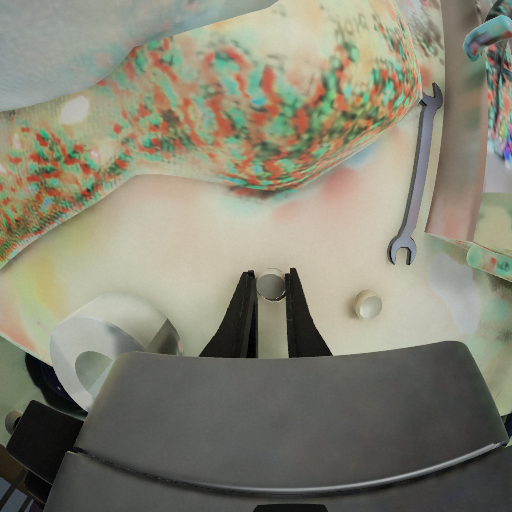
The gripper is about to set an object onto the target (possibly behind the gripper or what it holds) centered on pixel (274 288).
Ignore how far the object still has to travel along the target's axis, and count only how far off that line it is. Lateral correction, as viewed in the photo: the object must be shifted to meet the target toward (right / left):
Right
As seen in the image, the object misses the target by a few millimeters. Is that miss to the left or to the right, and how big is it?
To the left, 1.0 mm
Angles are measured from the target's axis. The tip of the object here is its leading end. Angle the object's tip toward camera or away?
away
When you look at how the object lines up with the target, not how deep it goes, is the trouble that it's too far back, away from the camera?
No
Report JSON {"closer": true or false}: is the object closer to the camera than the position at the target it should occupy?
{"closer": true}
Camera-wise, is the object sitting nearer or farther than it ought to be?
nearer
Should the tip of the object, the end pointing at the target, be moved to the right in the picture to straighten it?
No
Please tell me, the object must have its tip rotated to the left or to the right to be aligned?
To the left.
